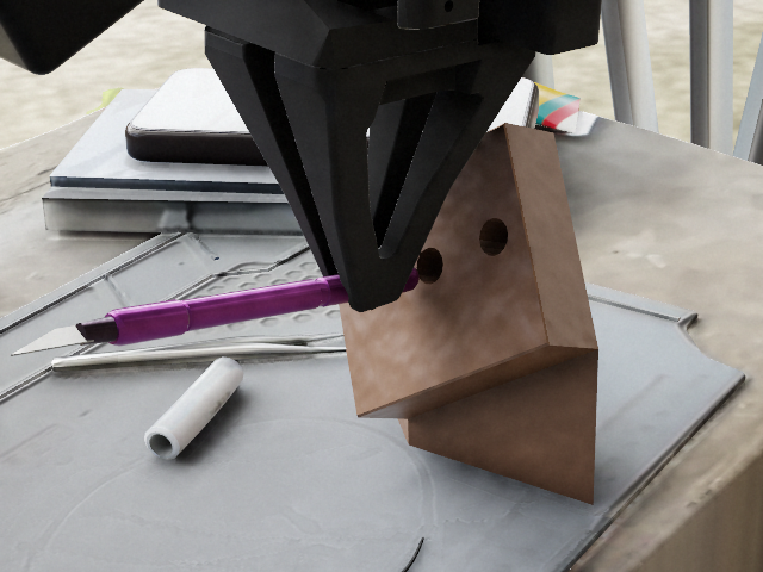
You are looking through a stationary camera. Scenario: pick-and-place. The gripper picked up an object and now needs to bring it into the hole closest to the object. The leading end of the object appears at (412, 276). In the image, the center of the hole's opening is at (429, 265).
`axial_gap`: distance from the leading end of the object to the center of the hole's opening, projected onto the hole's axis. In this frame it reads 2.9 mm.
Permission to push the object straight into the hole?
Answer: No. Tilt the object's back end 12° toward the top of the picture, pivoting on its leading end. Shift the object 3 mm toward the top of the picture and 3 mm to the near side. Then slide it straight in.

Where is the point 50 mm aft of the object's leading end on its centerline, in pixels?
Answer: (263, 302)

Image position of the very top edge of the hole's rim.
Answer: (431, 247)

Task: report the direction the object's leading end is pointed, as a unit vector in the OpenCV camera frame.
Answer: [0.75, -0.13, 0.65]

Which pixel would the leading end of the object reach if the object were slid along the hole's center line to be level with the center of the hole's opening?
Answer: (420, 277)

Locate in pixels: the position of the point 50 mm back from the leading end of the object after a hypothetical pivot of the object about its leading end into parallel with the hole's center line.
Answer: (268, 260)

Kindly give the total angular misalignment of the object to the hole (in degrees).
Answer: 12°
